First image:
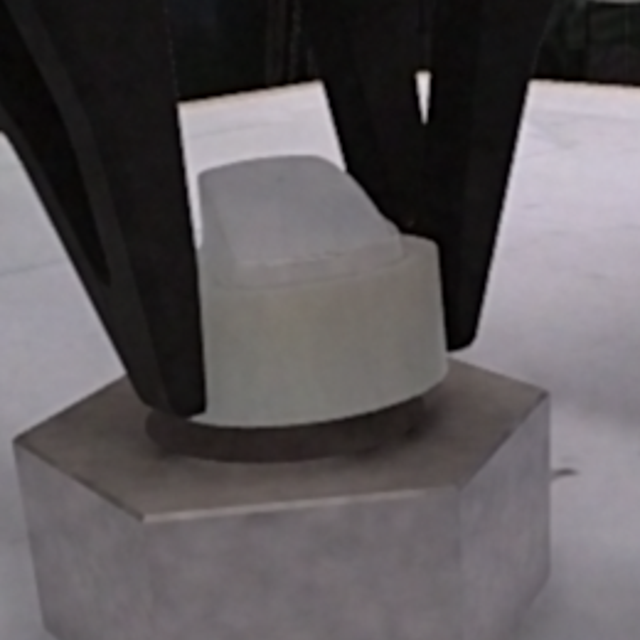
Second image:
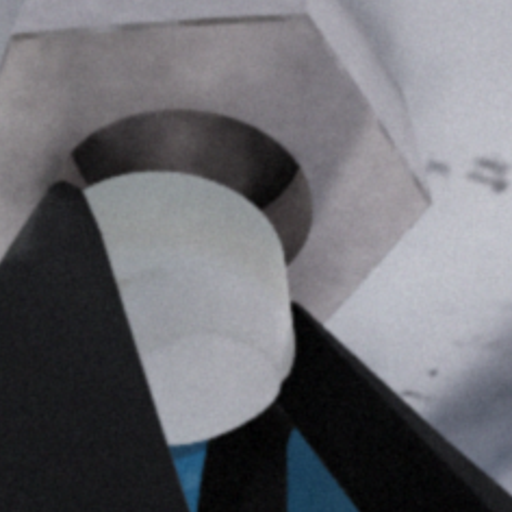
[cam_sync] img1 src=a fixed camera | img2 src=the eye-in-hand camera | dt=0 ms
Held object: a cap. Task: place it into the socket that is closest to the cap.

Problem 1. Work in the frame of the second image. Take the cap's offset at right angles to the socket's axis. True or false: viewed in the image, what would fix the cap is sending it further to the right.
True
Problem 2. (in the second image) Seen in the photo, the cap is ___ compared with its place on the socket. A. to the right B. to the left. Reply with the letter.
B
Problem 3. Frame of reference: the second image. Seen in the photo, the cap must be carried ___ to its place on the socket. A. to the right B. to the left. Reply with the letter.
A
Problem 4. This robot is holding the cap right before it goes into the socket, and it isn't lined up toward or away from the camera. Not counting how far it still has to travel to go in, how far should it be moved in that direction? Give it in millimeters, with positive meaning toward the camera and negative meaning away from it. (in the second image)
+6 mm
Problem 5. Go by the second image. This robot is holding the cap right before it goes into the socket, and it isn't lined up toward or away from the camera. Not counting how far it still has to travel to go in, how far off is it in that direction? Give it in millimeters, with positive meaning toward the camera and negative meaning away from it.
-6 mm
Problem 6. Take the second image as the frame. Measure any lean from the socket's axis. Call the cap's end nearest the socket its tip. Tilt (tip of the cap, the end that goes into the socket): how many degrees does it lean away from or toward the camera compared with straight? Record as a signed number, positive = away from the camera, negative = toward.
5°
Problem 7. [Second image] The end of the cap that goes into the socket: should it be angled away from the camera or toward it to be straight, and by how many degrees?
Toward the camera, 5°
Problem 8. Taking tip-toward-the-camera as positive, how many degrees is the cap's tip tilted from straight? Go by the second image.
-5 degrees
